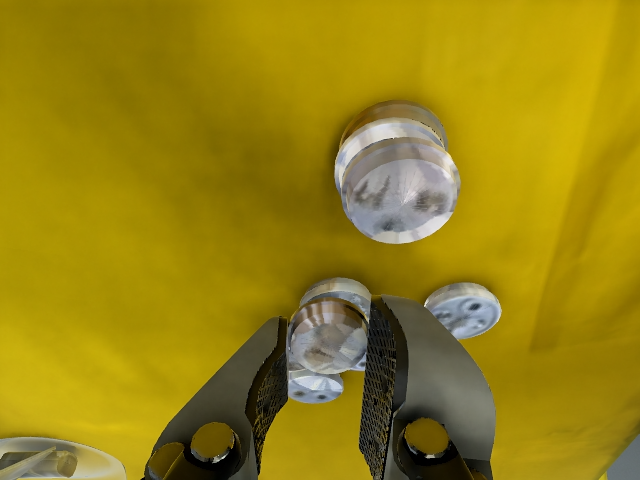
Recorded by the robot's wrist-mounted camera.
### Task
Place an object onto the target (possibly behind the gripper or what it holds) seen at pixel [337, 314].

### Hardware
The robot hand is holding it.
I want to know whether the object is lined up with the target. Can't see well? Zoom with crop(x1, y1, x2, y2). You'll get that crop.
crop(240, 230, 410, 400)
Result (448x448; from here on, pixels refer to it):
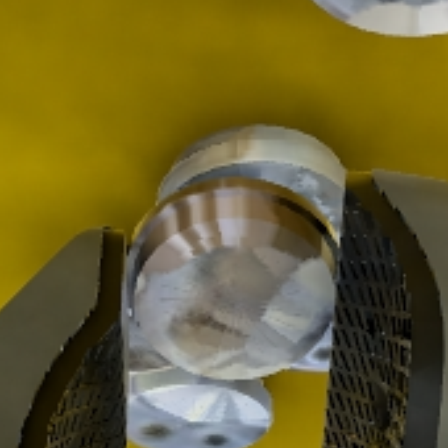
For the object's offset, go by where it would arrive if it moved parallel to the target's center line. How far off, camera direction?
3.0 mm too close to the camera.
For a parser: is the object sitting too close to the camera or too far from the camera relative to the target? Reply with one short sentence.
It is too close to the camera.
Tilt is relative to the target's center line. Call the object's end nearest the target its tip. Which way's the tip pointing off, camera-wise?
Away from the camera.
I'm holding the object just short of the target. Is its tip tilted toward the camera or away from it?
Away from the camera.
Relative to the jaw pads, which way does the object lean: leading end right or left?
Left
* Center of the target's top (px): (257, 223)
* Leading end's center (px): (233, 266)
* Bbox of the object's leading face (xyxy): [124, 173, 341, 352]
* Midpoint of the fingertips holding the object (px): (234, 252)
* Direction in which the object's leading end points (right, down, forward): [-0.01, -0.41, 0.91]
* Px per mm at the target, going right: 7.9
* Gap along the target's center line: 8.4 mm
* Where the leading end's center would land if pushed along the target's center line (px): (232, 209)
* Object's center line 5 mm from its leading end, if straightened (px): (234, 303)
